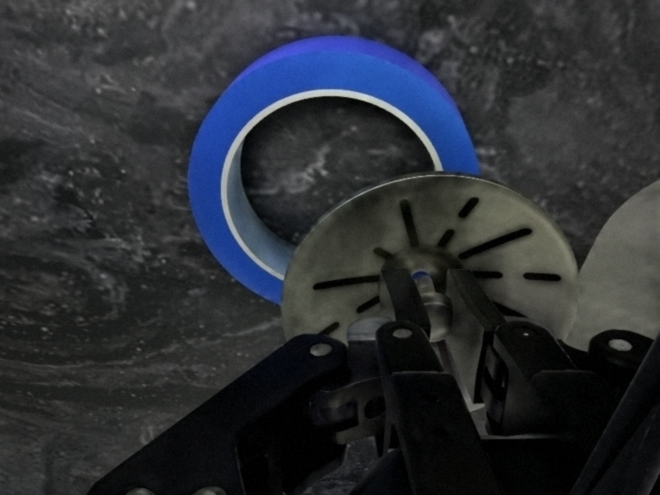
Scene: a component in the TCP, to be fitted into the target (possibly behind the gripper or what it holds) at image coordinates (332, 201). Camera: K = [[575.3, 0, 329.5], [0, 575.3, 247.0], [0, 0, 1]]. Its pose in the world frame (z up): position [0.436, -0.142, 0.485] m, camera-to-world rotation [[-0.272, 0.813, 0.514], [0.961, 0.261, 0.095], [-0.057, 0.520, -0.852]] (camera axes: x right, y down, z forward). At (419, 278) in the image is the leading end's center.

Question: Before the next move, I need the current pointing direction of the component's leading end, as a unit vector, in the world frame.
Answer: [0.05, -0.04, -1.00]

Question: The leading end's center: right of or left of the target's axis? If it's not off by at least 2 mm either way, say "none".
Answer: right

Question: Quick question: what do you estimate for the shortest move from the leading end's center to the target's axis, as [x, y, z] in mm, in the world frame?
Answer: [-0.8, -30.7, 0.0]

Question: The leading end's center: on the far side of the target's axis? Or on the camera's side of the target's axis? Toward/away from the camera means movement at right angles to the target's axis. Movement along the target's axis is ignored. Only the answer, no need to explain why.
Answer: far side

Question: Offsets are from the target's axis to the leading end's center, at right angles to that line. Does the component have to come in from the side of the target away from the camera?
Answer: Yes

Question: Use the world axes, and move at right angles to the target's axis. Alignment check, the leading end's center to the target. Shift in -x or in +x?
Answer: -x

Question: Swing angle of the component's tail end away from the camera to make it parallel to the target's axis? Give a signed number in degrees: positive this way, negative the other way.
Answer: 2

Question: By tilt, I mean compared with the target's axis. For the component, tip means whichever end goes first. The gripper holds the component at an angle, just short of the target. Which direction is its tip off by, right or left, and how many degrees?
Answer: Left, 3 degrees

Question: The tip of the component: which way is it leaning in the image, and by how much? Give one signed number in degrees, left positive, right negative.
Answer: 3°

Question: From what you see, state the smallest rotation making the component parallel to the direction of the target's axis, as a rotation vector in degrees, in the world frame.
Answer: [2, 3, 0]
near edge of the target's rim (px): (326, 95)
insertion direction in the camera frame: [0.06, -0.52, 0.85]
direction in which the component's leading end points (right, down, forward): [0.00, -0.49, 0.87]
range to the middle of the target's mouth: 20.7 cm
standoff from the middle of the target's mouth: 34.2 mm
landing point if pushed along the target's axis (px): (412, 225)
